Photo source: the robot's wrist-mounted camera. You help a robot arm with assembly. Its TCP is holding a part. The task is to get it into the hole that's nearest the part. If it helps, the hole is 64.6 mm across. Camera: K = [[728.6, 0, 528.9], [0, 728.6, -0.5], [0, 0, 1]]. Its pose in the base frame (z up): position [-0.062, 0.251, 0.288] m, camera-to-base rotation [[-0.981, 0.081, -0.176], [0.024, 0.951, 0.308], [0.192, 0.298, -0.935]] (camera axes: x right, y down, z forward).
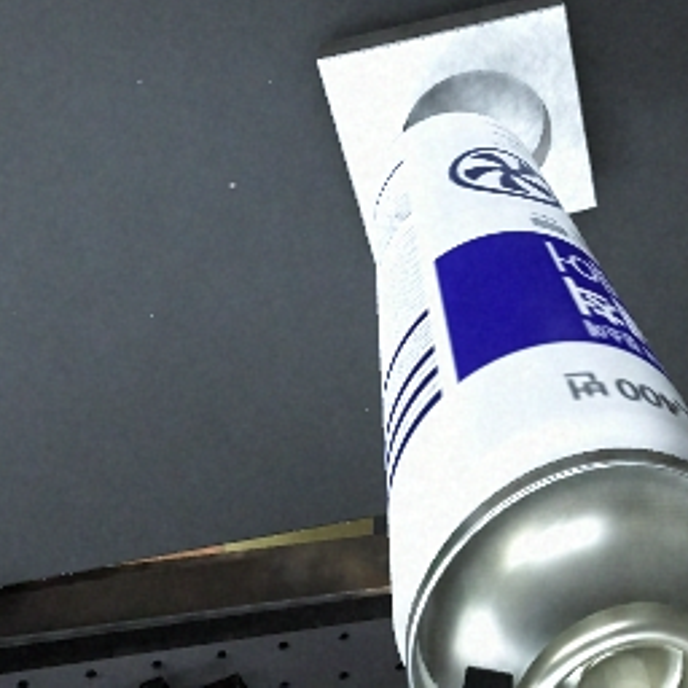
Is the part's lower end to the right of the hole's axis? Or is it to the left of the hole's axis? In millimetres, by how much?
Left, 12.9 mm

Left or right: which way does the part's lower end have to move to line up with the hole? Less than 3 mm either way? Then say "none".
Right

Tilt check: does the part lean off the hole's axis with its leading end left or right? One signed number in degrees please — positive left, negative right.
+3

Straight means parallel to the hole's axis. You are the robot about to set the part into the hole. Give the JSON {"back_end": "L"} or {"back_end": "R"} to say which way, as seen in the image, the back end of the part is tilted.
{"back_end": "R"}

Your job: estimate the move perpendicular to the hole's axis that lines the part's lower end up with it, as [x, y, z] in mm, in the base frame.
[-13.3, 2.3, 0.0]

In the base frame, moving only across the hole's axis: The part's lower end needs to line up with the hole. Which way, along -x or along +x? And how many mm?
-x, 13.3 mm

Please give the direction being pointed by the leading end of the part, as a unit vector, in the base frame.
[0.04, 0.13, -0.99]

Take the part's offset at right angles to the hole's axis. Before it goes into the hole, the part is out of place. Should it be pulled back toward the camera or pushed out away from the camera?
Pushed out

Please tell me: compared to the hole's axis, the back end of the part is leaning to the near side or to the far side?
Near side

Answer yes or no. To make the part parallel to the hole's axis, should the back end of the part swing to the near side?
No

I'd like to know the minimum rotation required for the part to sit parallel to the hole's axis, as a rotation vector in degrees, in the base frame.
[-8, 2, 0]
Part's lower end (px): [454, 184]
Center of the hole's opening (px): [478, 140]
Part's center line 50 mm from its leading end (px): [475, 250]
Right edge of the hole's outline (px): [551, 122]
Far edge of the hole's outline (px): [491, 203]
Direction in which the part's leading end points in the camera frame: [-0.23, -0.17, 0.96]
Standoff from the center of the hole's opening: 35.8 mm
